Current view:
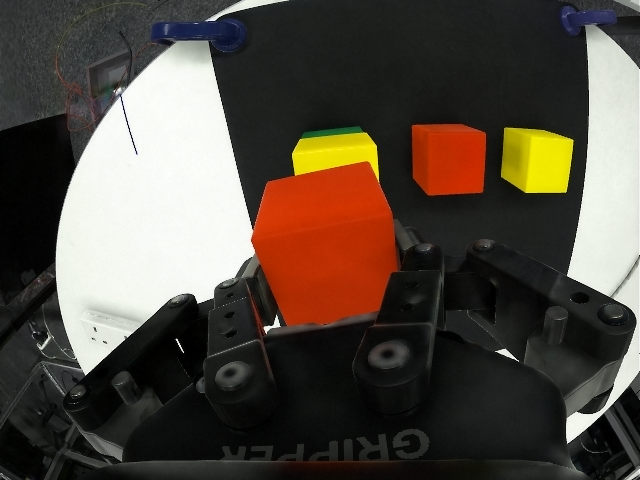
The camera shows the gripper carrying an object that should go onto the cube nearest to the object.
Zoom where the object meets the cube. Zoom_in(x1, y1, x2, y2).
zoom_in(190, 80, 440, 330)
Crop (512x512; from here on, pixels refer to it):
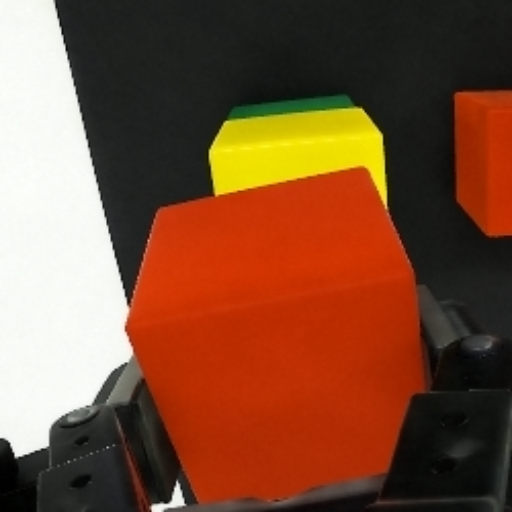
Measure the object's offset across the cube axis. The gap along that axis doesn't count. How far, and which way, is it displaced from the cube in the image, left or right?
6 mm left
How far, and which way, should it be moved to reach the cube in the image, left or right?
6 mm right
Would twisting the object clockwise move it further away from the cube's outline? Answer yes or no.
No
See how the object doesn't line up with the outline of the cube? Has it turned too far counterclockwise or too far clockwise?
counterclockwise
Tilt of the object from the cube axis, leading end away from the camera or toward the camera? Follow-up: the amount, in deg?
8 degrees toward
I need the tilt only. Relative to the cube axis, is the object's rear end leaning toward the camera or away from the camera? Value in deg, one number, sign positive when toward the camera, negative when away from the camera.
-8
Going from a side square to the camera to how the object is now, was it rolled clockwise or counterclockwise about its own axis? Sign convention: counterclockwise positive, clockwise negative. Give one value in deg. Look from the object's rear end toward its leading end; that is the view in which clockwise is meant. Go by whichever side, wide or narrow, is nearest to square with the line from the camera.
7
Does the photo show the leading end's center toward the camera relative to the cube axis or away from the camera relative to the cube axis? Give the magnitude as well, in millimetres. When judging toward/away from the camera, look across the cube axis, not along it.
2 mm away
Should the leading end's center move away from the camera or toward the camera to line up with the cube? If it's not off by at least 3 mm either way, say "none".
none
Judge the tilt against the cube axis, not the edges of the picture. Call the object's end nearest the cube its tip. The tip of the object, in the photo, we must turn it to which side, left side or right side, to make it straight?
right
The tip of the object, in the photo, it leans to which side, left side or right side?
left
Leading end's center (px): (282, 275)
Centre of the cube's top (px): (303, 223)
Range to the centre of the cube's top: 19.5 cm
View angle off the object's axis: 30 degrees
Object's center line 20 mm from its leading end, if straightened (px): (281, 310)
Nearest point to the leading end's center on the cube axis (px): (307, 266)
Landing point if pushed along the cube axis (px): (282, 231)
